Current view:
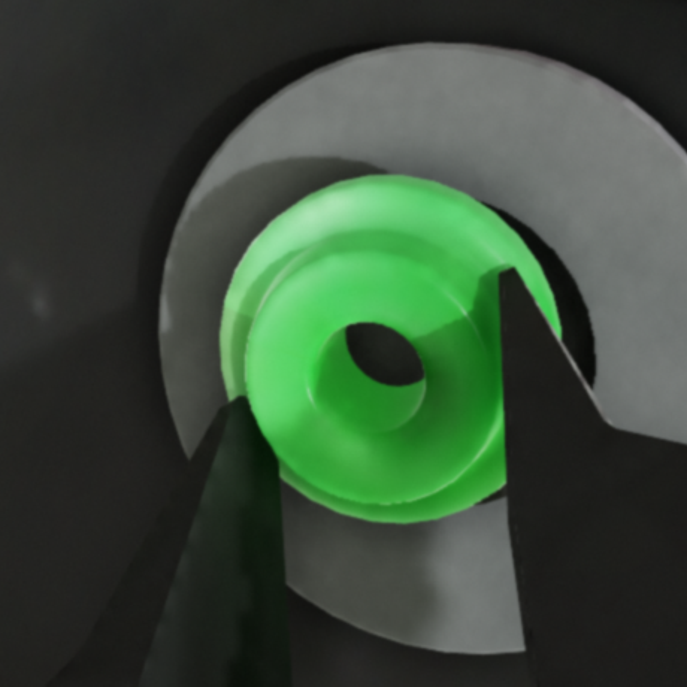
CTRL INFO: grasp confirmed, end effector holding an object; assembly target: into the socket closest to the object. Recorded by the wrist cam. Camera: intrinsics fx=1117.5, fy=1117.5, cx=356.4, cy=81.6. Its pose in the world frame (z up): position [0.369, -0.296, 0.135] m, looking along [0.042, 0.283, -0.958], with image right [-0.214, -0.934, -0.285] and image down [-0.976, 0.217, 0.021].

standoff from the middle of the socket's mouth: 14 mm
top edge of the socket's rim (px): [435, 192]

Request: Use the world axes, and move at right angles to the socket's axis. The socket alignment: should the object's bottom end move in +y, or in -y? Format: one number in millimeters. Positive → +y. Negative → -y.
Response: 0

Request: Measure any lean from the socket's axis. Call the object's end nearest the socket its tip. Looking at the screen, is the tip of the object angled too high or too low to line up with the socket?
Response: Too high

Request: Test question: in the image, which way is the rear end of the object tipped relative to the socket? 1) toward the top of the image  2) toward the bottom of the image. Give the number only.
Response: 2

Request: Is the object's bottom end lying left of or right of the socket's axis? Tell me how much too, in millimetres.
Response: left, 1 mm

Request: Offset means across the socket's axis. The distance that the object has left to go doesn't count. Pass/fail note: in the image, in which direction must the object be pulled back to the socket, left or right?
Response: Right
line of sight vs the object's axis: 20°
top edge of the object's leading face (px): [392, 172]
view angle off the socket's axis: 19°

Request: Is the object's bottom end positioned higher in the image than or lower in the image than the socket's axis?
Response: higher

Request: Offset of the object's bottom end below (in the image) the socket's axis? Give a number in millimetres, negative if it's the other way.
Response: -5
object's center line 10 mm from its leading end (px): [374, 369]

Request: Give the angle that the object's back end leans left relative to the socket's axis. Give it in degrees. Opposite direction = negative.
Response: -4

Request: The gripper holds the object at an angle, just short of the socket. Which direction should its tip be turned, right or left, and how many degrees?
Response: Right, 4 degrees
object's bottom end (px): [394, 337]
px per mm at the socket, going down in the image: 8.9

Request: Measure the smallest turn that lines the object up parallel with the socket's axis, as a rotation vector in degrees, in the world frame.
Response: [-3, 4, 0]

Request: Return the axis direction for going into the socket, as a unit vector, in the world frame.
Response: [0.00, 0.00, -1.00]
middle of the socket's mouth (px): [435, 349]
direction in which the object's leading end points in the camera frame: [0.22, -0.07, 0.97]
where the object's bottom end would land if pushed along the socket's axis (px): [426, 306]

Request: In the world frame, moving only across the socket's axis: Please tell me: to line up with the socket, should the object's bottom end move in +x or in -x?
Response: -x

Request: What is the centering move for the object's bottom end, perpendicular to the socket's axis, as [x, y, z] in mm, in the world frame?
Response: [-4.8, 0.1, 0.0]
